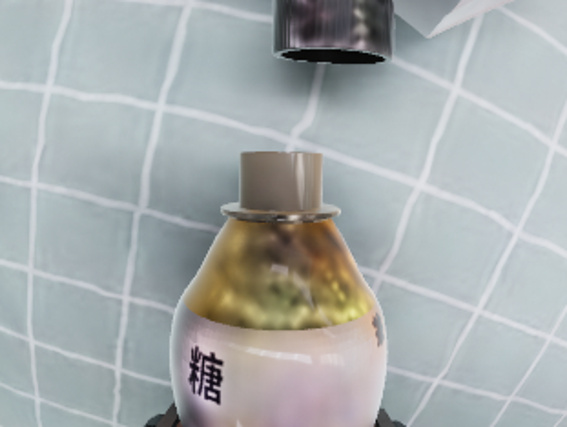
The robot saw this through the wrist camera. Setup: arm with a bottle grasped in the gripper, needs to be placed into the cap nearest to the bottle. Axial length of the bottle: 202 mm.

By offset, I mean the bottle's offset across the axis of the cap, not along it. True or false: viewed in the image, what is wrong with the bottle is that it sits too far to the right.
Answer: False
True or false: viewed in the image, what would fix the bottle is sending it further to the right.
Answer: True
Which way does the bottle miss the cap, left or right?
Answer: left
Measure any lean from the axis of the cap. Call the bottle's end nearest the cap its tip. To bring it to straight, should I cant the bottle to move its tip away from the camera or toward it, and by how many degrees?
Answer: Tip toward the camera, 6°
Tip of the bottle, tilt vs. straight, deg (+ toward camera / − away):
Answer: -6°
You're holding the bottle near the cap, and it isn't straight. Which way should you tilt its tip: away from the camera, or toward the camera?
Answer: toward
